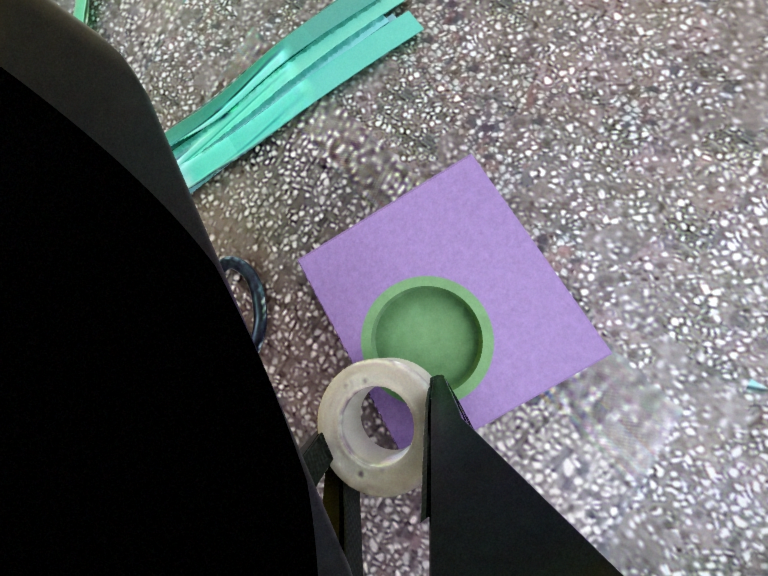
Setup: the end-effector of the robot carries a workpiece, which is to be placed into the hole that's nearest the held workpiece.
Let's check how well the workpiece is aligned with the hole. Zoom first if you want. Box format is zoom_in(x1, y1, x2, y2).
zoom_in(160, 136, 600, 576)
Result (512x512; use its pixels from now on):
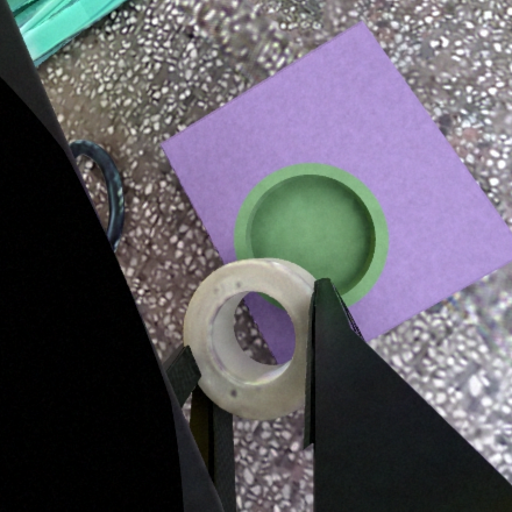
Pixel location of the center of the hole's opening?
x=309, y=237
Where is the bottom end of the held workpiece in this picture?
x=269, y=324
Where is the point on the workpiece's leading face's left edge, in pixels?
x=208, y=320
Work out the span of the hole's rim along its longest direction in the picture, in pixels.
131
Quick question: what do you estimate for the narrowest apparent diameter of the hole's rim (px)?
127
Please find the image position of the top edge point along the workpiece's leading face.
x=270, y=256
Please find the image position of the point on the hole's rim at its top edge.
x=307, y=173
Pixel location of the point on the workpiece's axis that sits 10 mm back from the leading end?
x=260, y=331
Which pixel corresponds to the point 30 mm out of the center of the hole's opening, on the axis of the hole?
x=308, y=240
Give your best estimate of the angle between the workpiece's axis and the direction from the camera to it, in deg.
19
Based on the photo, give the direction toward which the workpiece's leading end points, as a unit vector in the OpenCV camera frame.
[0.30, 0.19, 0.94]
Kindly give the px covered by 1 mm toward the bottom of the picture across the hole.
2.9
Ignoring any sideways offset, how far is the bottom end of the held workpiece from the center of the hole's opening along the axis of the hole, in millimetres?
Unclear when looking along the axis: roughly 0 to 13 mm. A side view would settle it.
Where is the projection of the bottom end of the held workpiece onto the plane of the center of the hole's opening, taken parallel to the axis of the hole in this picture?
x=272, y=317
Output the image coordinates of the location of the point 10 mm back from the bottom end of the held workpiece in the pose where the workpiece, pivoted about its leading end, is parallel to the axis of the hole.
x=265, y=333
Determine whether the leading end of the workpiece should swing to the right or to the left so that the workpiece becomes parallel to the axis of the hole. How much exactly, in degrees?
9° left
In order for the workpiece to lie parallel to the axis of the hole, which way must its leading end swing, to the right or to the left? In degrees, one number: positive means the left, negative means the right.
9
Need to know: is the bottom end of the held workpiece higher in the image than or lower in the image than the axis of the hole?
Lower
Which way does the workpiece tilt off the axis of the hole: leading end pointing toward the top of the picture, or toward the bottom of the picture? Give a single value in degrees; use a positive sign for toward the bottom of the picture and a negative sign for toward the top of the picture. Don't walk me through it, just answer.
4
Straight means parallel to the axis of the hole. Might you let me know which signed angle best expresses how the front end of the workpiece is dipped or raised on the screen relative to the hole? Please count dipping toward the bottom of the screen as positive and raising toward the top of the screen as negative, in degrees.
+4°
